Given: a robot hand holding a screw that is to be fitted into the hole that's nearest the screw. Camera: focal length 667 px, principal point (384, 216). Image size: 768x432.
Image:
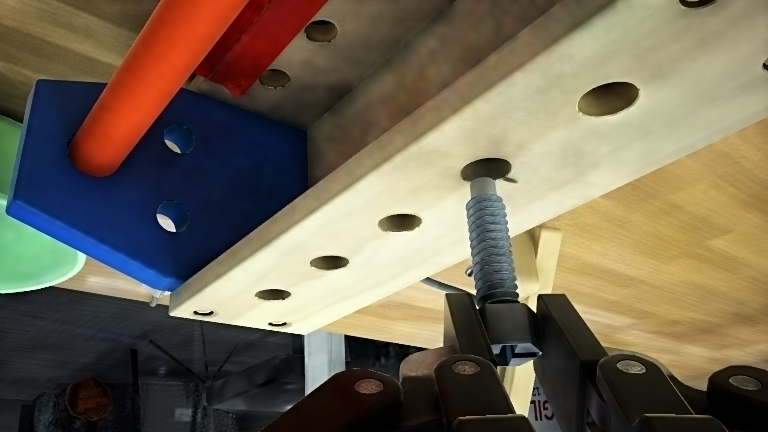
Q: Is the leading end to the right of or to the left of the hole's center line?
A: left

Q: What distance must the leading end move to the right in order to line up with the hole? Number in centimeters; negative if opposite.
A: 0.16

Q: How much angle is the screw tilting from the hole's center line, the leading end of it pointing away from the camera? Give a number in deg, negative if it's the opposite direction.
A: 5.8

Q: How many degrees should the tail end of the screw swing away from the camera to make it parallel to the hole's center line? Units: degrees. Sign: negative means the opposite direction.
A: 5.8

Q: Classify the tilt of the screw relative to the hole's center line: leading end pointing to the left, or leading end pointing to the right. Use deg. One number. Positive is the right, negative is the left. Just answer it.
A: 0.5

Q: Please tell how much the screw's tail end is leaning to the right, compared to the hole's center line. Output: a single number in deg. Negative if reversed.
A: -0.5

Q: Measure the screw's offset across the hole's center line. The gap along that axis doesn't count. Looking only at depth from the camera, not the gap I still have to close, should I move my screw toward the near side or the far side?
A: Toward the near side.

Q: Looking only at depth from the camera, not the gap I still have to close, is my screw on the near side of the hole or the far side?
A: It's on the far side.
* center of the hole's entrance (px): (486, 171)
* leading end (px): (482, 183)
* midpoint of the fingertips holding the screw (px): (502, 330)
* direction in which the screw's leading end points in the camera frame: [-0.03, -0.85, 0.52]
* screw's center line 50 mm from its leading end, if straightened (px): (507, 356)
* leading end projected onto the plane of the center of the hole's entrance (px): (481, 175)
